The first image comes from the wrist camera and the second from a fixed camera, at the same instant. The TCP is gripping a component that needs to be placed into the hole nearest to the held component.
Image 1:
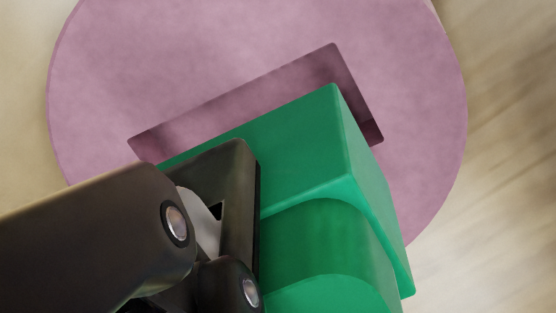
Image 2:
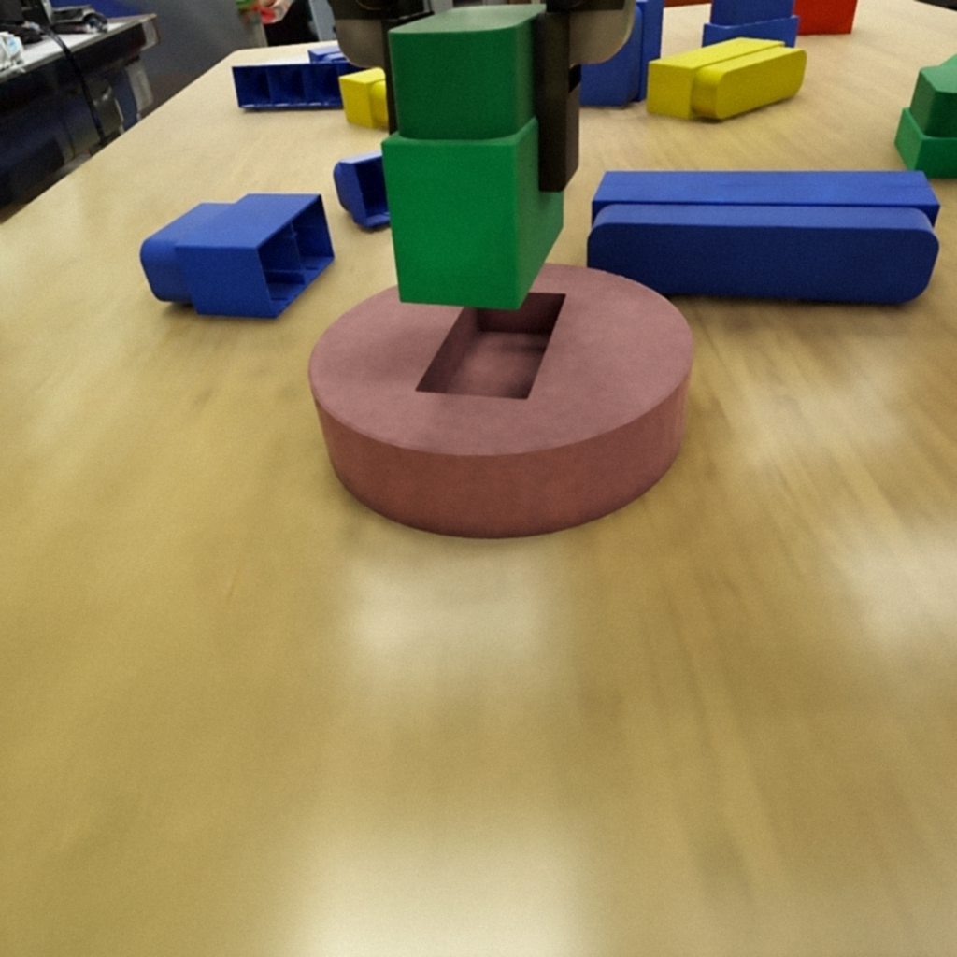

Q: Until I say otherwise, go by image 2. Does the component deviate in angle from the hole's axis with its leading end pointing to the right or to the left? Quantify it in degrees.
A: Left, 2°
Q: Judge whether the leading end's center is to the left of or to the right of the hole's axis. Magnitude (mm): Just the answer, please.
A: Left, 1 mm
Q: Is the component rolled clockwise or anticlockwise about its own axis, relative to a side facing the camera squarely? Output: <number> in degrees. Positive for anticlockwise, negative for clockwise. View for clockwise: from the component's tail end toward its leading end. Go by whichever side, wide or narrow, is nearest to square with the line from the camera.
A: -16
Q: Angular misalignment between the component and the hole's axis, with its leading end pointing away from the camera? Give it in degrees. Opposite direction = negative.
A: -2
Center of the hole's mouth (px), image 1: (253, 140)
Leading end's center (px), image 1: (243, 189)
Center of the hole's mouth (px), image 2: (497, 338)
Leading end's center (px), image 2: (489, 260)
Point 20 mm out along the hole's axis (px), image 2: (492, 275)
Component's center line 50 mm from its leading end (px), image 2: (480, 56)
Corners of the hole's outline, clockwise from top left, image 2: (473, 290), (567, 293), (527, 399), (413, 391)
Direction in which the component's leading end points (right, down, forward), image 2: [0.05, 0.80, 0.60]
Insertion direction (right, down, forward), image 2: [0.08, 0.77, 0.63]
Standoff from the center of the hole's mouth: 24 mm
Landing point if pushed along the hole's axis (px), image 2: (495, 338)
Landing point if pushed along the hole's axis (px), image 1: (252, 139)
